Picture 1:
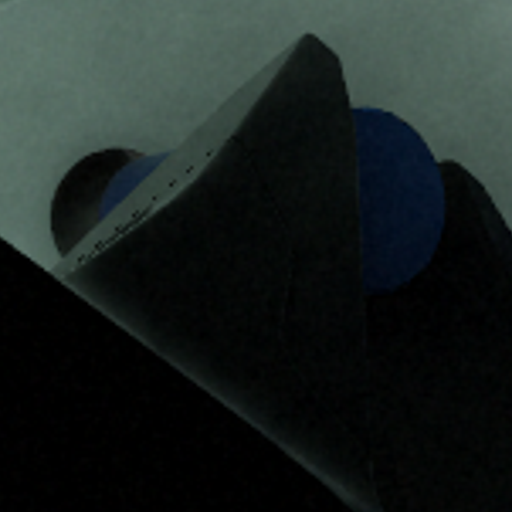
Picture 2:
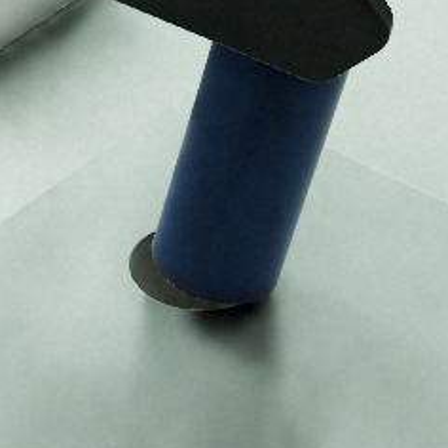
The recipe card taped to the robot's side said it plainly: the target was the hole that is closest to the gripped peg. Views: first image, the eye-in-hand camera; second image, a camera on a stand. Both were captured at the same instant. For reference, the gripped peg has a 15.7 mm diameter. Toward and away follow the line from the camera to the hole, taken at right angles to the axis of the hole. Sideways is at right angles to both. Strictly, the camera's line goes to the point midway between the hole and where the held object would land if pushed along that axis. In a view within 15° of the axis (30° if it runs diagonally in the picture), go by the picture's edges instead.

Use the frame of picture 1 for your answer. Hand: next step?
Tilt the gripped peg's tail end 11 degrees toward the bottom of the picture, pivoting on its leading end. Move the gripped peg 2 mm toward the bottom of the picture and 4 mm nearer to the camera. Then guide it straight in.
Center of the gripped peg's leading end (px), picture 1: [155, 217]
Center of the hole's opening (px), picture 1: [115, 213]
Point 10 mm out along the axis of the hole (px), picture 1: [138, 226]
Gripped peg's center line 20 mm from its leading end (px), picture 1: [224, 211]
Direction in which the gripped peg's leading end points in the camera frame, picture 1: [-0.45, 0.23, 0.86]
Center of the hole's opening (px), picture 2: [198, 265]
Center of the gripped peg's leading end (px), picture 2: [214, 264]
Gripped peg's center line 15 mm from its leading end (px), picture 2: [245, 165]
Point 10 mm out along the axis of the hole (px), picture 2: [202, 199]
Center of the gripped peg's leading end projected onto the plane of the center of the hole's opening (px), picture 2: [212, 286]
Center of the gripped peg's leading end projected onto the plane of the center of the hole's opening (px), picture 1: [147, 213]
